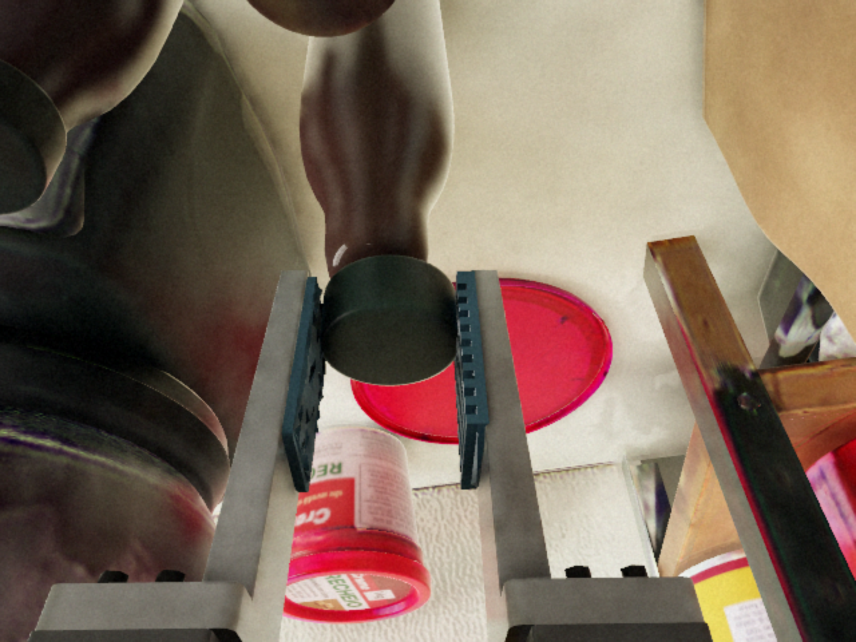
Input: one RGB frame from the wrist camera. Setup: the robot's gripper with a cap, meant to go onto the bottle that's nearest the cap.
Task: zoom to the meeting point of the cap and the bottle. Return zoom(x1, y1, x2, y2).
zoom(290, 180, 480, 370)
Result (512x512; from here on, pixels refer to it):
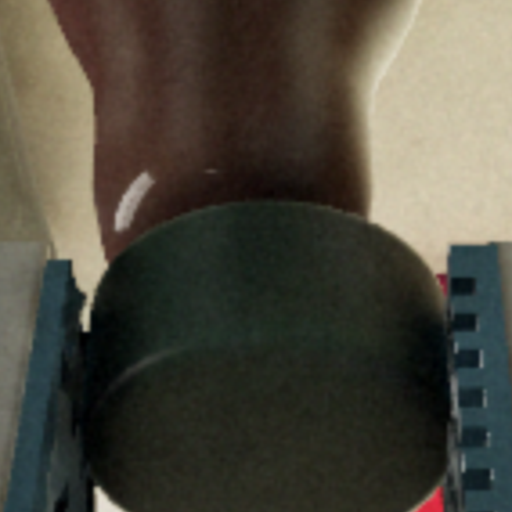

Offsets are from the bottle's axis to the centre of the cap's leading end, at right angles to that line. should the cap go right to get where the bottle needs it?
no

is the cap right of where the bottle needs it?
yes

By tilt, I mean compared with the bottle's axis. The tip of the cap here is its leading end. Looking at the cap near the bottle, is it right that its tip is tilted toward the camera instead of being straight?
Yes

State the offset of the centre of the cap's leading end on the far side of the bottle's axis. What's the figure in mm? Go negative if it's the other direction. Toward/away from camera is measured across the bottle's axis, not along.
-3.5

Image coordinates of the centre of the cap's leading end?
[269, 320]

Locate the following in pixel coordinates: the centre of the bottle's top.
[234, 260]

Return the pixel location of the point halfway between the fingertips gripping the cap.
[272, 346]

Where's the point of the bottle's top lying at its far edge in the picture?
[235, 335]

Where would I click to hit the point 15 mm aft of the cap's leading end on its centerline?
[270, 458]

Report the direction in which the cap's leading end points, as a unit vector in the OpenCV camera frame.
[-0.04, -0.79, 0.61]

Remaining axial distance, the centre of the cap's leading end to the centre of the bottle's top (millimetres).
10.6 mm

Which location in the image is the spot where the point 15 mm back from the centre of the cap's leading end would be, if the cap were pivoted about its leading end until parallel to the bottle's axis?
[272, 454]

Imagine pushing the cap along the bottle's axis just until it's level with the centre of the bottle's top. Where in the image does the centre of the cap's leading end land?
[268, 234]
